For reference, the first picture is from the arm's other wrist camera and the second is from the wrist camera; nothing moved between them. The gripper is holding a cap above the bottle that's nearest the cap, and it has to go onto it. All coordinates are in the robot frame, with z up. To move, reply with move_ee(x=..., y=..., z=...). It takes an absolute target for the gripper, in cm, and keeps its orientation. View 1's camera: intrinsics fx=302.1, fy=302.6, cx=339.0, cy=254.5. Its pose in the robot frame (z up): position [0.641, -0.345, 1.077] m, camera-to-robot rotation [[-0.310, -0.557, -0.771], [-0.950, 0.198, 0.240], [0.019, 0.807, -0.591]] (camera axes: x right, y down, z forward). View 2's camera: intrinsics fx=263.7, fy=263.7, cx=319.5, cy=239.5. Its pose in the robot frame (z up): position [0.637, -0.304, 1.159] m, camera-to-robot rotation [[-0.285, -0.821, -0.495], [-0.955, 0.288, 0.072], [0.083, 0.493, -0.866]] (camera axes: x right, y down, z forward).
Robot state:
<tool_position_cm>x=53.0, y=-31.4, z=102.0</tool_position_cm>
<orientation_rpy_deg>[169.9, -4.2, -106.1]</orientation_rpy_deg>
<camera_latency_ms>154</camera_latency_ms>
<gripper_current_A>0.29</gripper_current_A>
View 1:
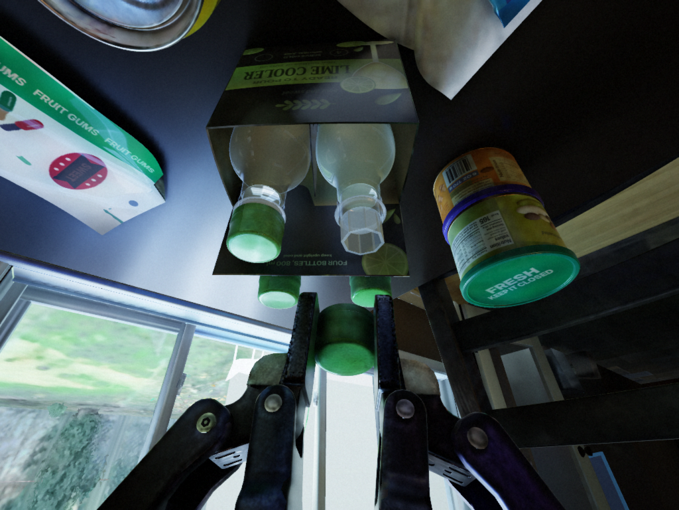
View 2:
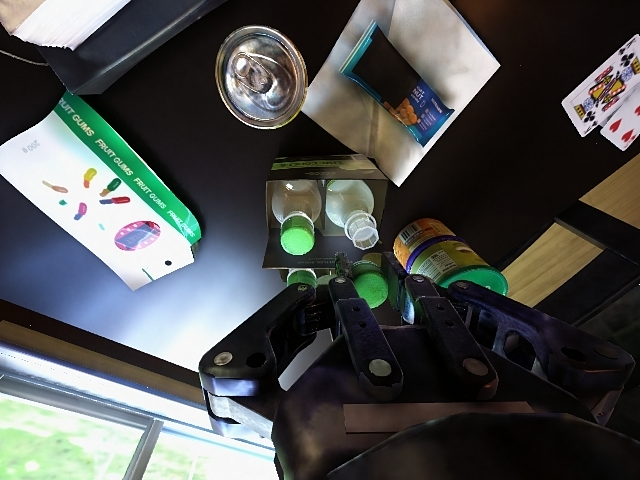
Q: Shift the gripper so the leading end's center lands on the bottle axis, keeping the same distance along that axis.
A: move_ee(x=53.7, y=-32.6, z=102.0)
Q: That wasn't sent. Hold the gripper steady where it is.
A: move_ee(x=53.0, y=-31.4, z=102.0)
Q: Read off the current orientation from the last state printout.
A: [169.9, -4.2, -106.1]
